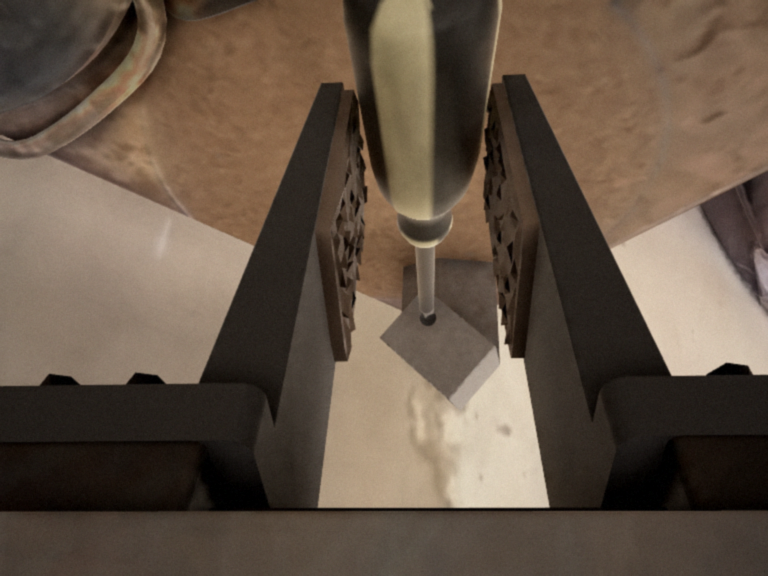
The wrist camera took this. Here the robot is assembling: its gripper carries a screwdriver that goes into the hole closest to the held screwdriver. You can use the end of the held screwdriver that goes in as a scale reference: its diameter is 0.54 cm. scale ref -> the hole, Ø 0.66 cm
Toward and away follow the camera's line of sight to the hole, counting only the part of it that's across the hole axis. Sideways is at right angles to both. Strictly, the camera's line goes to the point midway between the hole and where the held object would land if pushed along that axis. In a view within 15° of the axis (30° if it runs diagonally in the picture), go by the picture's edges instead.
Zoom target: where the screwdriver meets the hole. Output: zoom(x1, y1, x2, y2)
zoom(370, 260, 470, 360)
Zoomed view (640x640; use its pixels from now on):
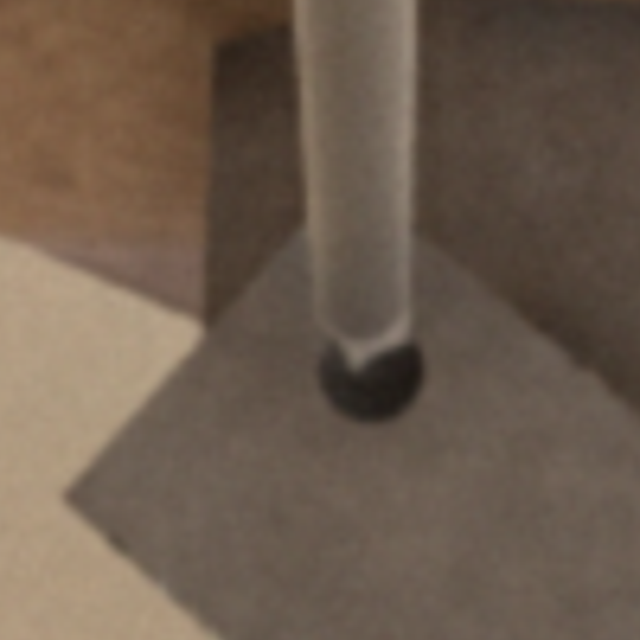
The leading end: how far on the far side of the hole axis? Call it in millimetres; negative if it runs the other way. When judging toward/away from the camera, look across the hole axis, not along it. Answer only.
-0.5
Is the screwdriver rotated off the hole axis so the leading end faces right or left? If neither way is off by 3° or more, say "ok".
Left
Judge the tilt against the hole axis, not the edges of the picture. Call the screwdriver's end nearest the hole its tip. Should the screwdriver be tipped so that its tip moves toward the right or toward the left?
Its tip should move toward the right.
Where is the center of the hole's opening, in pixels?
(371, 371)
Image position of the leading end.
(363, 351)
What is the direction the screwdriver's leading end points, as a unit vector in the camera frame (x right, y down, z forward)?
[0.07, 0.27, 0.96]
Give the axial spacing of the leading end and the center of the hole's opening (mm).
6.8 mm
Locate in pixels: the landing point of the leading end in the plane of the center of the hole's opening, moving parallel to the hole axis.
(378, 376)
